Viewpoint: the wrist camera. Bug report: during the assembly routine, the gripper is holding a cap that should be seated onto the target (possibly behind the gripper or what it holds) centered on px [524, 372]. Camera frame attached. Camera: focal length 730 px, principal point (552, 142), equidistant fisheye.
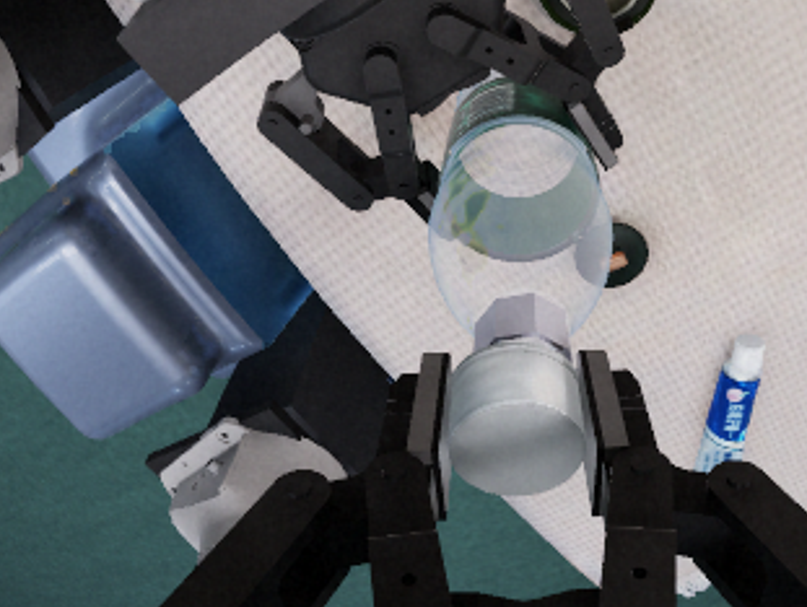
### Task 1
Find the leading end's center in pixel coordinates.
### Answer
(515, 393)
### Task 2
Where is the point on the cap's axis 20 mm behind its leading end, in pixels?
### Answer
(517, 449)
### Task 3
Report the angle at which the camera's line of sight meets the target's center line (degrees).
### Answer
39°
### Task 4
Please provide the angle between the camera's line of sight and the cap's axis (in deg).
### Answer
41°
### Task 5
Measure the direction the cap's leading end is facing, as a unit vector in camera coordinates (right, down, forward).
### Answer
[-0.06, -0.37, 0.93]
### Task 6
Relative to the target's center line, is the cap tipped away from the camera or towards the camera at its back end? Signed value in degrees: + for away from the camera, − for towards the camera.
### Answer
0
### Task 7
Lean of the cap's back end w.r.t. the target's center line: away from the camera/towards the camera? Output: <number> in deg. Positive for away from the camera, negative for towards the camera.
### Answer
0
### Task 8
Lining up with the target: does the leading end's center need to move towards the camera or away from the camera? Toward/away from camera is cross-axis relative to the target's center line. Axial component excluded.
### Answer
Towards
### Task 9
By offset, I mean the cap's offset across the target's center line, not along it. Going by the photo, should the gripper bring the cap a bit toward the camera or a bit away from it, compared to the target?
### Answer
A bit toward the camera, 2 mm.
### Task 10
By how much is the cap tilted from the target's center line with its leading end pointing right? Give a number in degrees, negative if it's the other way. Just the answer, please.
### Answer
0
